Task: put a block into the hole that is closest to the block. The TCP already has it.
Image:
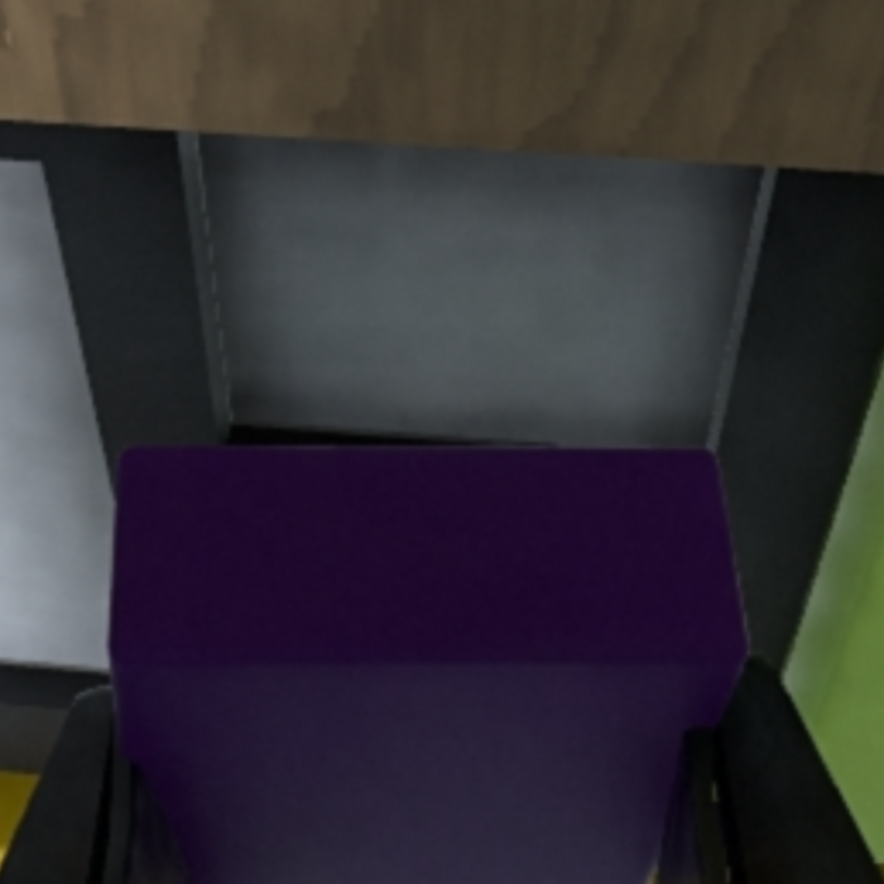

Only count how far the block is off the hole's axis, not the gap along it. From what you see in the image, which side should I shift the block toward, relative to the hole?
The right

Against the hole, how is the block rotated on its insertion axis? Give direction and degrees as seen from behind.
Clockwise 4°

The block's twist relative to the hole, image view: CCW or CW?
CW

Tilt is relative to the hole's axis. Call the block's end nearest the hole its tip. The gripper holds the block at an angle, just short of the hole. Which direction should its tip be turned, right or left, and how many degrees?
Right, 8 degrees

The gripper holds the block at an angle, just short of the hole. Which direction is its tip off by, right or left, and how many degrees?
Left, 8 degrees

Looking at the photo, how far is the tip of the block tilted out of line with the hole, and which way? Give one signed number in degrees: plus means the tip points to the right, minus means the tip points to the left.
-8°

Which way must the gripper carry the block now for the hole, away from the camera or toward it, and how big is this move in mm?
Toward the camera, 2.0 mm.

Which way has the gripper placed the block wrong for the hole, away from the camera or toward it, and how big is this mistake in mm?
Away from the camera, 2.0 mm.
